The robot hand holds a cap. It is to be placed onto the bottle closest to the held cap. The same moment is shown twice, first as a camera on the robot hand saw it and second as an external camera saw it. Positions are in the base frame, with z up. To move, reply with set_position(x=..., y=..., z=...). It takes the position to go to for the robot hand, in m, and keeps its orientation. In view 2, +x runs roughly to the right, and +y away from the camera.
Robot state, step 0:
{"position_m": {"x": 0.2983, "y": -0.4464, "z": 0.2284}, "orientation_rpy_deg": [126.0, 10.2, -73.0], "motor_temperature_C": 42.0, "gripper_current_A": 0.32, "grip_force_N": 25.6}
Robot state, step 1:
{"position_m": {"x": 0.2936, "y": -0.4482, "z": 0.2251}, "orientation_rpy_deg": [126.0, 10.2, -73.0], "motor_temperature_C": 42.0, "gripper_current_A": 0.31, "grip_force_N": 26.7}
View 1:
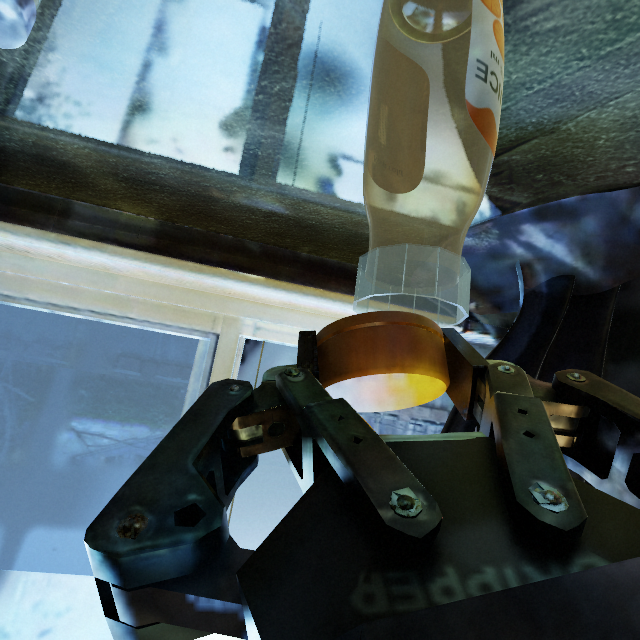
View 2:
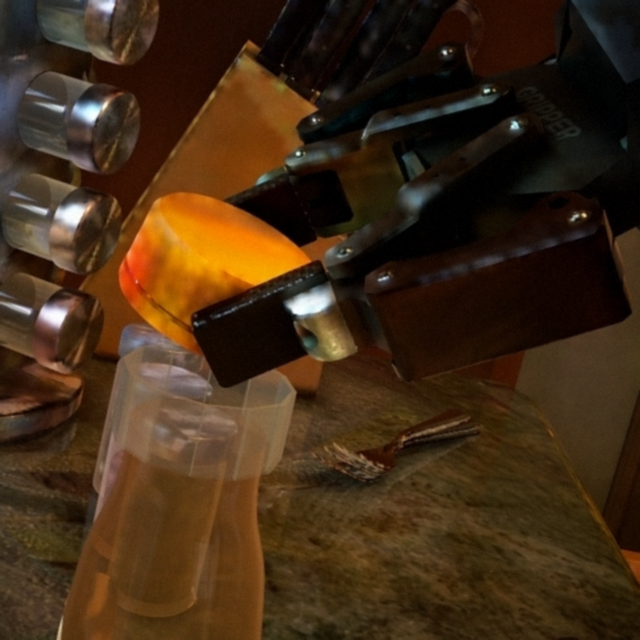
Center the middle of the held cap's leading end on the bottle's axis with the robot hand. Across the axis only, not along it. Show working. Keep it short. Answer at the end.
Now at {"x": 0.2936, "y": -0.4482, "z": 0.2251}
Move by {"x": 0.0064, "y": -0.0101, "z": 0.0000}
x: 0.2936 + 0.0064 = 0.3000
y: -0.4482 - 0.0101 = -0.4583
z: 0.2251 + 0.0000 = 0.2251
Answer: set_position(x=0.3000, y=-0.4583, z=0.2251)
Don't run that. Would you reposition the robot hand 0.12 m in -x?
set_position(x=0.1736, y=-0.4482, z=0.2251)
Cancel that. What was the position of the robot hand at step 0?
{"x": 0.2983, "y": -0.4464, "z": 0.2284}
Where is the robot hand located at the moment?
{"x": 0.2936, "y": -0.4482, "z": 0.2251}
